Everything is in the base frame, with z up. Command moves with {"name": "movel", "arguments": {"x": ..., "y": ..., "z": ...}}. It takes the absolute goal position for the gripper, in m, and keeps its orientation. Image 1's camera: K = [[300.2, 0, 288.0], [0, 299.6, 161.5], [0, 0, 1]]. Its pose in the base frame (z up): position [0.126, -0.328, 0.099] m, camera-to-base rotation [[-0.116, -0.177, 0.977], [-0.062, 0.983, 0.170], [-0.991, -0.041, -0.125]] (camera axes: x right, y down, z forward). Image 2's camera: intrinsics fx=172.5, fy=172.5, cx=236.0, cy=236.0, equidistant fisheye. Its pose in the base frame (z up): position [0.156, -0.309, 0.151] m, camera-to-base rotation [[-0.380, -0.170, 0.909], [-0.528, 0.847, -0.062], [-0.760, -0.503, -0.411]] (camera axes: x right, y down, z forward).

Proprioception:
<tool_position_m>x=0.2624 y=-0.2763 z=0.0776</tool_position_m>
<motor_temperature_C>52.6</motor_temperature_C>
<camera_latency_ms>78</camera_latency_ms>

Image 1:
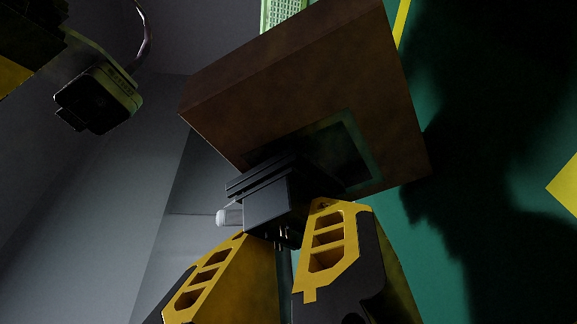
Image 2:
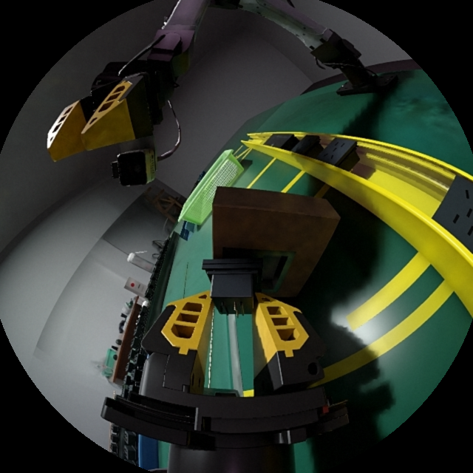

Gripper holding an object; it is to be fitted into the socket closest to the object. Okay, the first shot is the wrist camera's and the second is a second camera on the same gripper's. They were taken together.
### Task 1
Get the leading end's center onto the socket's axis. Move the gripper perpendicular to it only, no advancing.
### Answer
{"name": "movel", "arguments": {"x": 0.2580, "y": -0.2822, "z": 0.0624}}
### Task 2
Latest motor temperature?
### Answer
52.6 C
